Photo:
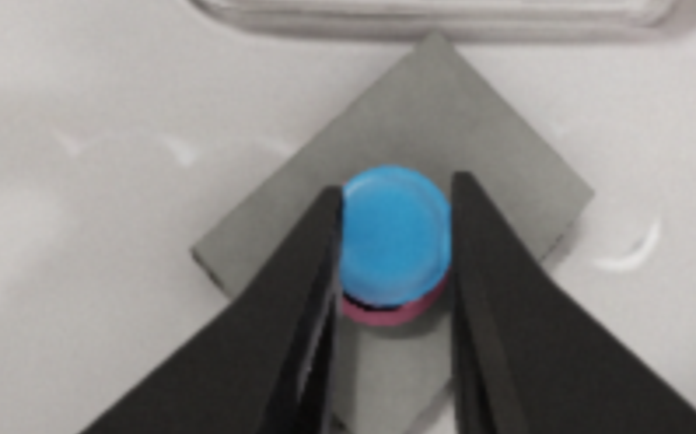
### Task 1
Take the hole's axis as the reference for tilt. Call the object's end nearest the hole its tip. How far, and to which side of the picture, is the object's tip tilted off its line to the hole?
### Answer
6.7° to the right
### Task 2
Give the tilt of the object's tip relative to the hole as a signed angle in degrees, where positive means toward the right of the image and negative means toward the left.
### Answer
+6.7°
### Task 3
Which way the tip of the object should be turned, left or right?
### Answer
It should be turned to the left.
